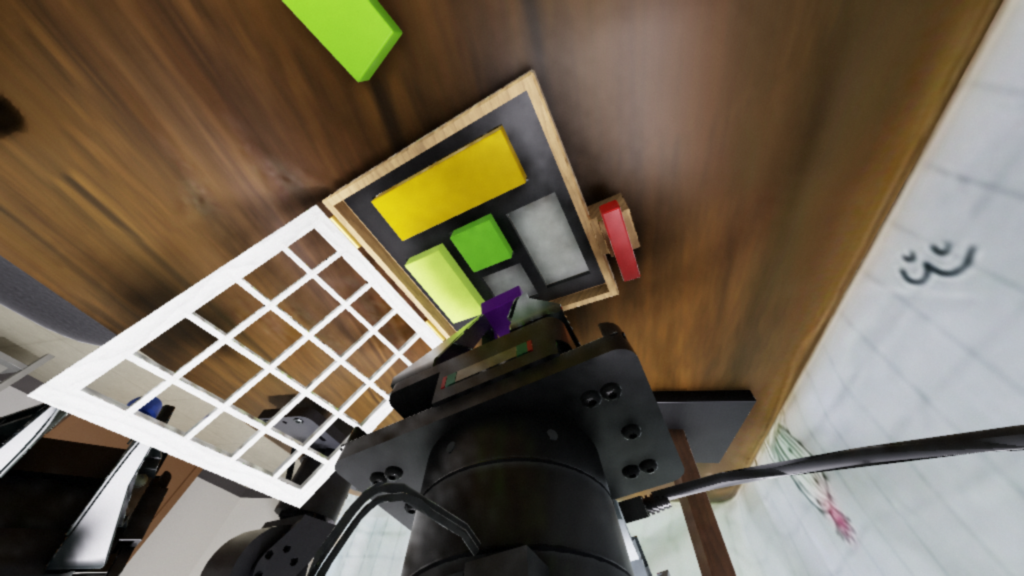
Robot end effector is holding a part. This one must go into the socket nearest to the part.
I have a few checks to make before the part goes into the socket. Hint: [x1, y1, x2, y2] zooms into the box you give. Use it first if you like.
[470, 220, 580, 330]
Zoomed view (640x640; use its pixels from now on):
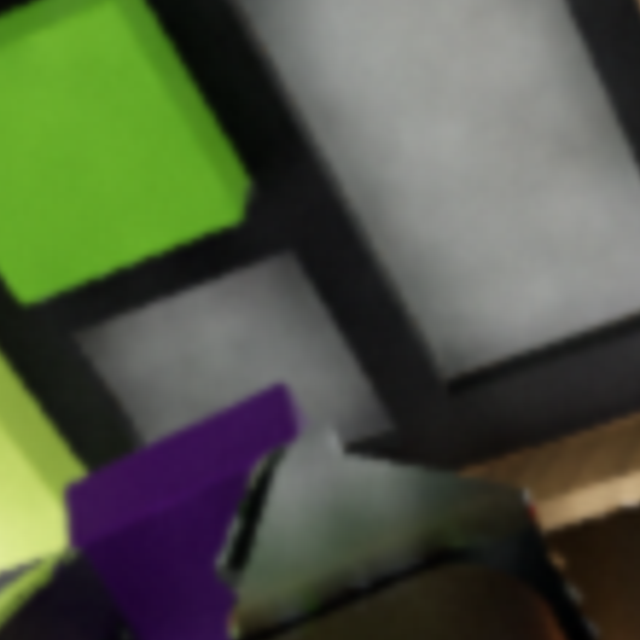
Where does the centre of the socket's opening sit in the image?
[234, 392]
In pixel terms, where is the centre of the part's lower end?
[229, 513]
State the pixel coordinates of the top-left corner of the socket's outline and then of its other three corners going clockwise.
[57, 339], [291, 249], [406, 443], [183, 517]
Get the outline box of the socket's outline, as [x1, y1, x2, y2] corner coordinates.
[57, 249, 406, 517]
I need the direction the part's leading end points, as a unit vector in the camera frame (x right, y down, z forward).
[-0.11, -0.59, 0.80]
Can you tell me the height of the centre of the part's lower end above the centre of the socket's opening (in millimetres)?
13.7 mm
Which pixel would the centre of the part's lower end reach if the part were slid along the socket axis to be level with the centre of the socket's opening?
[239, 435]
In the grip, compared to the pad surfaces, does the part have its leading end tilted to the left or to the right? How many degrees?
Unclear from this view: somewhere between 35 degrees left and 31 degrees right. I'd look again from closer, or from another side.
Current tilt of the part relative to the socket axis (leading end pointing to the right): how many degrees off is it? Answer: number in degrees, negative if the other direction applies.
-11
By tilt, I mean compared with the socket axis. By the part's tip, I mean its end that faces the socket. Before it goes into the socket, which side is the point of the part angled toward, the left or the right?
It's angled toward the left.
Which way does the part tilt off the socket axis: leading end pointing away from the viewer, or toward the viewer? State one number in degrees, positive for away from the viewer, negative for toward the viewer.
+3
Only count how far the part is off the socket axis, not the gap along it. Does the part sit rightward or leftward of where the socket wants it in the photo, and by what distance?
Rightward, 1.3 mm
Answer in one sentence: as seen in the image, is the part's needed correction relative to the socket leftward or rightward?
Its needed correction is leftward.
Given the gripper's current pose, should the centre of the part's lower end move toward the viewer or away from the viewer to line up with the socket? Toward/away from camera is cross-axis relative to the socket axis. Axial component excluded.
Toward
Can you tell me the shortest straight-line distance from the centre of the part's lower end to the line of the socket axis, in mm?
6.4 mm
